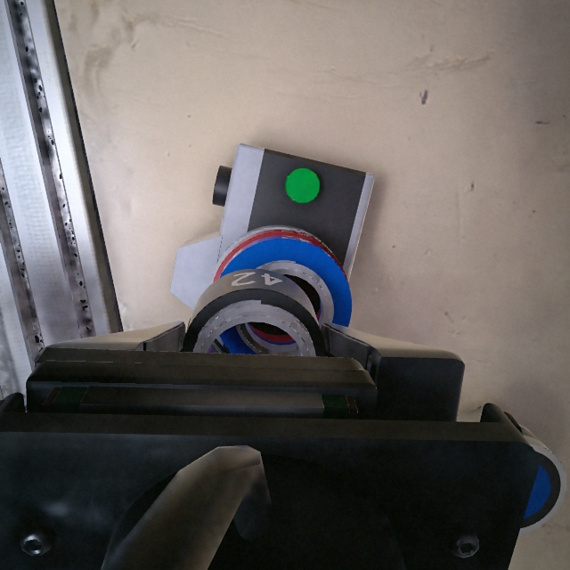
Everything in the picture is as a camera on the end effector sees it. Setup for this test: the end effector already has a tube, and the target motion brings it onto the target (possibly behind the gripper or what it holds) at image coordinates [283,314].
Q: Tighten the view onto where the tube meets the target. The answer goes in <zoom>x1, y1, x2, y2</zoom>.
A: <zoom>80, 160, 370, 450</zoom>
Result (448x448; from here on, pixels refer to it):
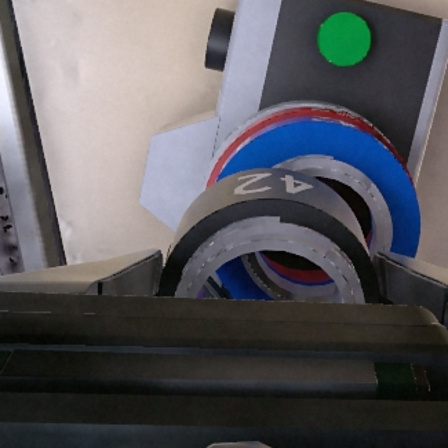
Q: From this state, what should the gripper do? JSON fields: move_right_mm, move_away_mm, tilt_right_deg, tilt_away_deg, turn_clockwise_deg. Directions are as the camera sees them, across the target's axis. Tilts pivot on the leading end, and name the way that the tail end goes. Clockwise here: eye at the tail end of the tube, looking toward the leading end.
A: {"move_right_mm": 12.3, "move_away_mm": -3.2, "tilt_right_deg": 0, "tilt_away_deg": -5, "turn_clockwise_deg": 0}
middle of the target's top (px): (314, 238)
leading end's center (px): (269, 260)
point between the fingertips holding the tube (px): (269, 277)
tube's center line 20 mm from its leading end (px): (269, 292)
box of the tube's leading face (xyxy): [171, 167, 365, 348]
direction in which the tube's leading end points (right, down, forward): [-0.06, -0.29, 0.95]
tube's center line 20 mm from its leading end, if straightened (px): (268, 285)
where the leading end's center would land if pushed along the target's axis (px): (269, 252)
